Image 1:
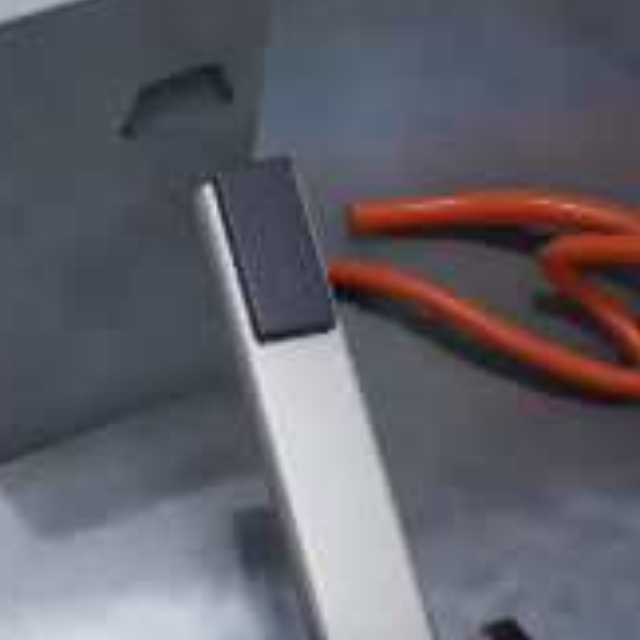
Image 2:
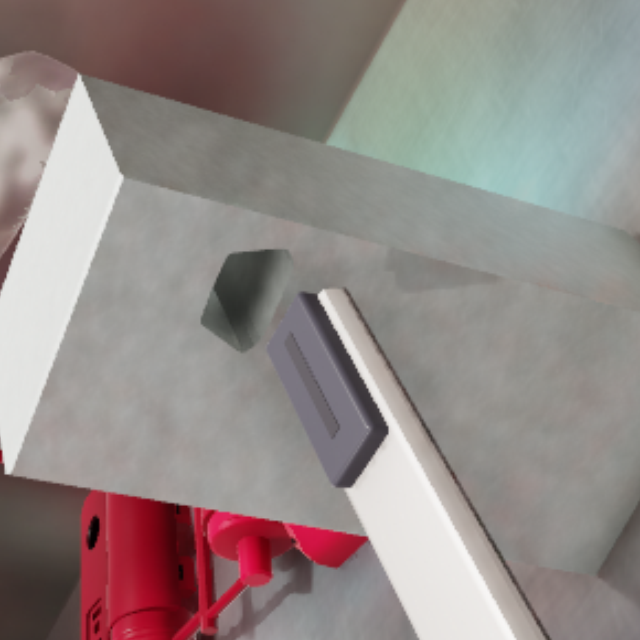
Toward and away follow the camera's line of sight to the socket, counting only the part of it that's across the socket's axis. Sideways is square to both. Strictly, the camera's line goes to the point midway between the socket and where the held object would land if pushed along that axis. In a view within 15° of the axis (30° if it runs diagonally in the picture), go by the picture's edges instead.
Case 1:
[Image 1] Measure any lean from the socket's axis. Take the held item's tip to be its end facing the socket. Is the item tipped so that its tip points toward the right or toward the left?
Its tip points toward the right.
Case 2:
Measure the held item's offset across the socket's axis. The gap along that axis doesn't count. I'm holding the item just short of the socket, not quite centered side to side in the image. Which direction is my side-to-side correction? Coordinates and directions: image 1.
Leftward.
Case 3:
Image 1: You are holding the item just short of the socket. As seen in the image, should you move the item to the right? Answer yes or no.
No
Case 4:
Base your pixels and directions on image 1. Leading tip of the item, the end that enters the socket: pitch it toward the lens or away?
Away
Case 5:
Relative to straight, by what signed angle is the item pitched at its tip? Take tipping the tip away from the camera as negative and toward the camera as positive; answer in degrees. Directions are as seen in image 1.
+5°
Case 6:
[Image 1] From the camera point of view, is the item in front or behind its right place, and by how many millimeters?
Behind, 5 mm
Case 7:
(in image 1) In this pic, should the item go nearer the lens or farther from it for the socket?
Nearer
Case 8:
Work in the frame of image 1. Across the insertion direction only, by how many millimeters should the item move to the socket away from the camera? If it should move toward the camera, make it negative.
-5 mm
